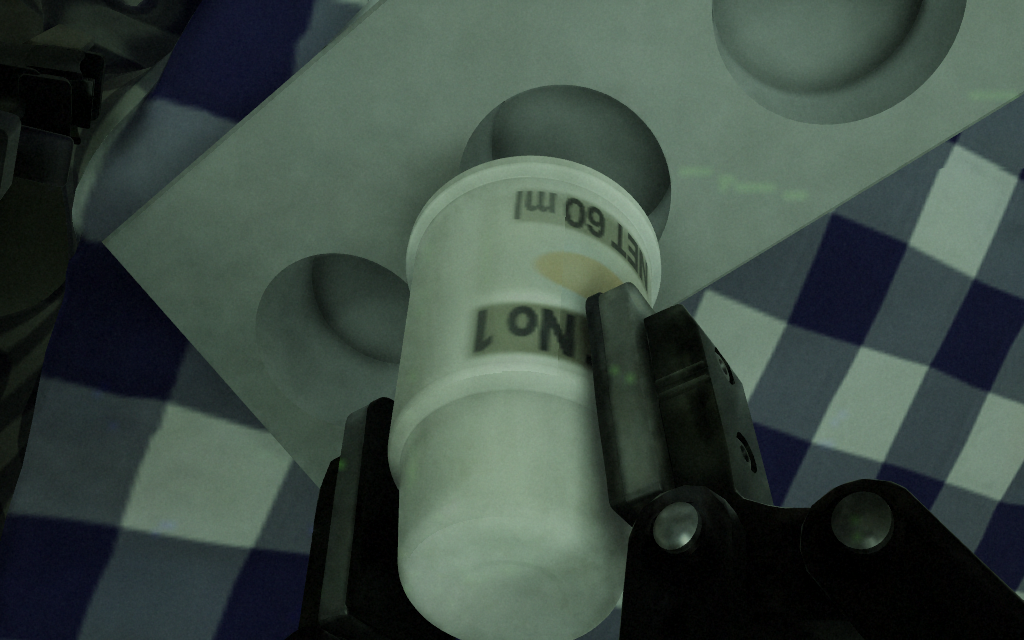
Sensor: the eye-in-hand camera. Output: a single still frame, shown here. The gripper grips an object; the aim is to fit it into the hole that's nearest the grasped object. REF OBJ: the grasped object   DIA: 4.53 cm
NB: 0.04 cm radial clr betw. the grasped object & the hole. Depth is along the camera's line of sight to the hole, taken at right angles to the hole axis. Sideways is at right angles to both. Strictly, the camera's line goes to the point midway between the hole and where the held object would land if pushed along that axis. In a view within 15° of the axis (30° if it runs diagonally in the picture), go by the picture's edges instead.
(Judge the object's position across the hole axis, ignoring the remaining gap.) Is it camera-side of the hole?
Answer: No.
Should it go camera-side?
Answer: Yes.
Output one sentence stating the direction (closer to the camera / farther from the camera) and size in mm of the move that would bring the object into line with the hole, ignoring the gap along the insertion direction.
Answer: Move it 2.5 mm closer to the camera.
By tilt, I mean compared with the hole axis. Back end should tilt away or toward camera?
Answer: toward
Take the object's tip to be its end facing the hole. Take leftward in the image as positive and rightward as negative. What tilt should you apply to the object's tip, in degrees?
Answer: -12.0°
